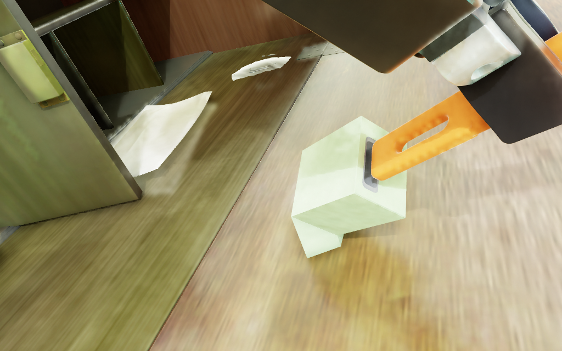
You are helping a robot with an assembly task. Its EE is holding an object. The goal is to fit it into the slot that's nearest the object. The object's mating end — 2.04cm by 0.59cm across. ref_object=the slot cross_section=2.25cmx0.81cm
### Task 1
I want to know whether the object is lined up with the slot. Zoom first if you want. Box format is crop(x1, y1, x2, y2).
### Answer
crop(350, 90, 500, 240)
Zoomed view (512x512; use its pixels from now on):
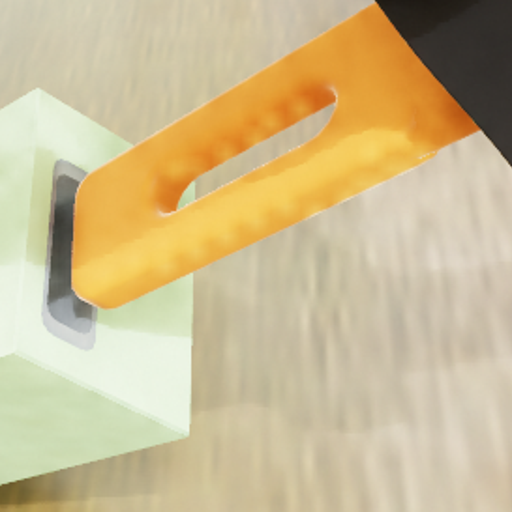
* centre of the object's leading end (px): [84, 248]
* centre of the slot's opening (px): [74, 252]
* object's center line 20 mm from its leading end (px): [202, 184]
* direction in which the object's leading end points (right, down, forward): [-0.52, 0.36, 0.78]
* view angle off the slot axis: 51.1 deg
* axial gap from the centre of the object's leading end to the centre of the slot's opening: 2 mm
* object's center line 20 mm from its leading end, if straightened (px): [207, 195]
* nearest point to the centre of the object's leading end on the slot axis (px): [83, 248]
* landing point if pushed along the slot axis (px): [75, 252]
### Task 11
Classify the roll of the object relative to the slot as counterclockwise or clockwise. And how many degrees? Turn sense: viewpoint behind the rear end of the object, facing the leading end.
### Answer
1.3 deg clockwise
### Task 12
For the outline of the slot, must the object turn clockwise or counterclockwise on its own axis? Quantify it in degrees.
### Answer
1.3 deg counterclockwise
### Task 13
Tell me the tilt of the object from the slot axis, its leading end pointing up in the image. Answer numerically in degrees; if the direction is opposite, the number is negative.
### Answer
-4.1
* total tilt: 4.1 deg
